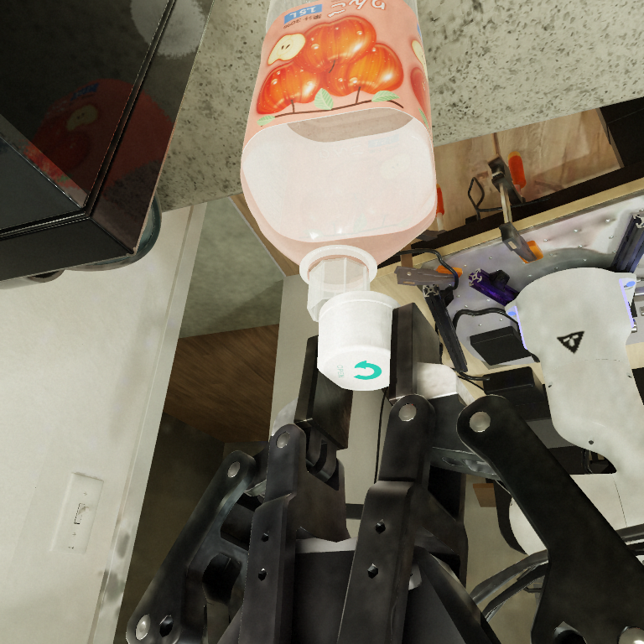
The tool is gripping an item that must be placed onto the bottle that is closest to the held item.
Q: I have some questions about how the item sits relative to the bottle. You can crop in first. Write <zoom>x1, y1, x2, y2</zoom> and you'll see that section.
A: <zoom>250, 240, 450, 440</zoom>
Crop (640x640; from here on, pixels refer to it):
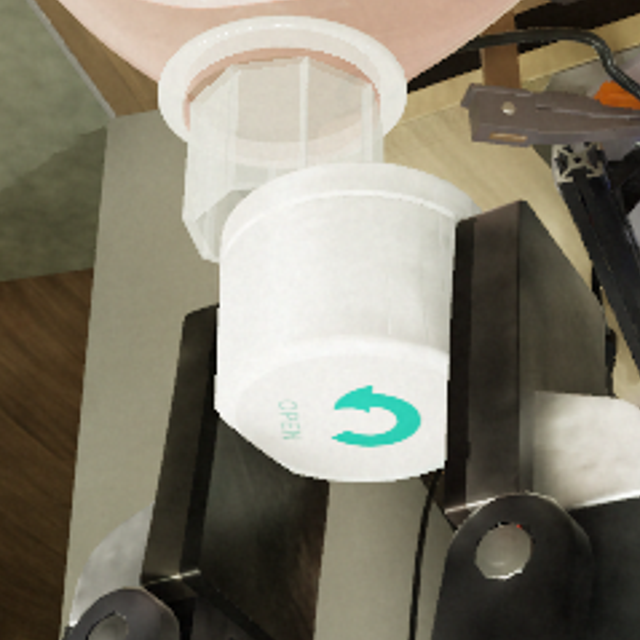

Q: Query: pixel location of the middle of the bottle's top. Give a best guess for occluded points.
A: (285, 231)

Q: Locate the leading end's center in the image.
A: (355, 246)

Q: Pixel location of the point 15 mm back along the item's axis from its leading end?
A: (353, 356)

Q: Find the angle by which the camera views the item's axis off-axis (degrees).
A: 53

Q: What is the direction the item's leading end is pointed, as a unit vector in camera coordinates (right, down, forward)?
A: [0.06, -0.80, 0.59]

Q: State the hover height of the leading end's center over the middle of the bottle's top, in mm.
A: 8

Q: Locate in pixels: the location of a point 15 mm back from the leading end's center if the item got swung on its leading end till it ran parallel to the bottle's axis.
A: (355, 364)

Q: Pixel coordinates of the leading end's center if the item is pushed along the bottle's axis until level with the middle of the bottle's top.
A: (355, 186)

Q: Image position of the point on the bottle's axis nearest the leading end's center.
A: (283, 289)

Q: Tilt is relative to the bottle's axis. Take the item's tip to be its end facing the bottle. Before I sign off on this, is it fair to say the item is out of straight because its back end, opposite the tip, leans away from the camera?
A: No

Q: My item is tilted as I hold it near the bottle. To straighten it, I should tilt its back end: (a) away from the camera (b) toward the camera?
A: a

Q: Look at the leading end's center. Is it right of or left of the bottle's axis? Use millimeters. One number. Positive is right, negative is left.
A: 8

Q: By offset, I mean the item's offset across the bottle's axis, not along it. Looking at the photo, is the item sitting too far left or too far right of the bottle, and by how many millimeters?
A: Too far right, 8 mm

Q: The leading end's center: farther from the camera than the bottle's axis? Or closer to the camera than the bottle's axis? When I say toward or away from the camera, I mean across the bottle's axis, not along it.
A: Closer

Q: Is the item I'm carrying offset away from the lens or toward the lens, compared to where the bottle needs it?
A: It's offset toward the lens.
